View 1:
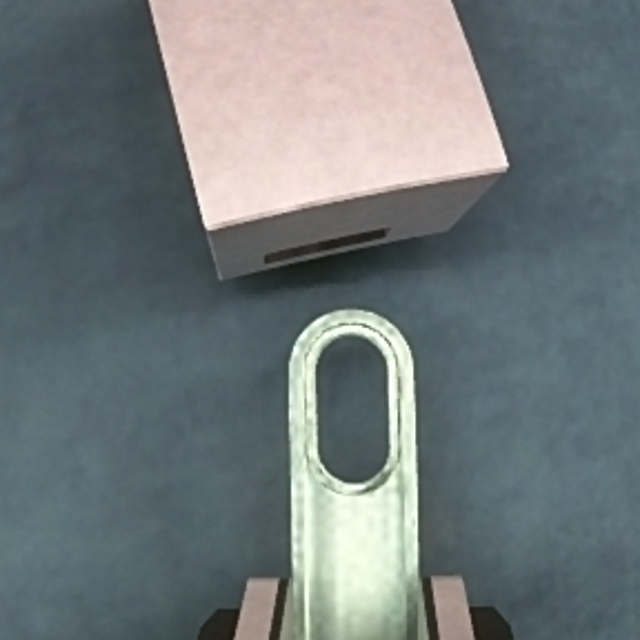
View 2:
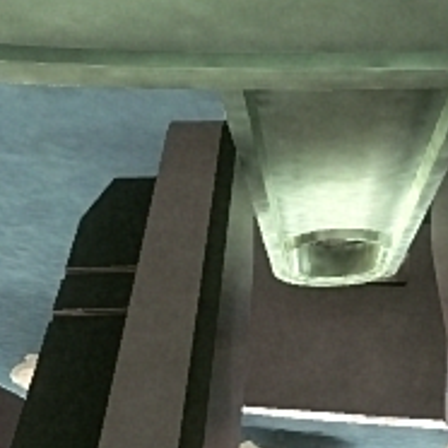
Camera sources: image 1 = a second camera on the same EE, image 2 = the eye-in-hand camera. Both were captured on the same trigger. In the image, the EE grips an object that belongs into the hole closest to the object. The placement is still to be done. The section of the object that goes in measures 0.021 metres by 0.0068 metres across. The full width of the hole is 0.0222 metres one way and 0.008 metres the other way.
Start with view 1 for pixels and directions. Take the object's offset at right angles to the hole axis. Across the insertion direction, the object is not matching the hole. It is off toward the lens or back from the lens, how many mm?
Toward the lens, 3 mm.
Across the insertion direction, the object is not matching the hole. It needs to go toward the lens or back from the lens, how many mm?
Back from the lens, 3 mm.
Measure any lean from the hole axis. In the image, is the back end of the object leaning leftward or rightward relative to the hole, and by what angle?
Leftward, 12.5°
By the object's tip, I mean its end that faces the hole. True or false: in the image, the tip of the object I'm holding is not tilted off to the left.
True
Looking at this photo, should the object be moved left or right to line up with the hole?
It should be moved left.
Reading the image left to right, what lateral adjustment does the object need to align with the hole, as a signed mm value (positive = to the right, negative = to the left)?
-1 mm
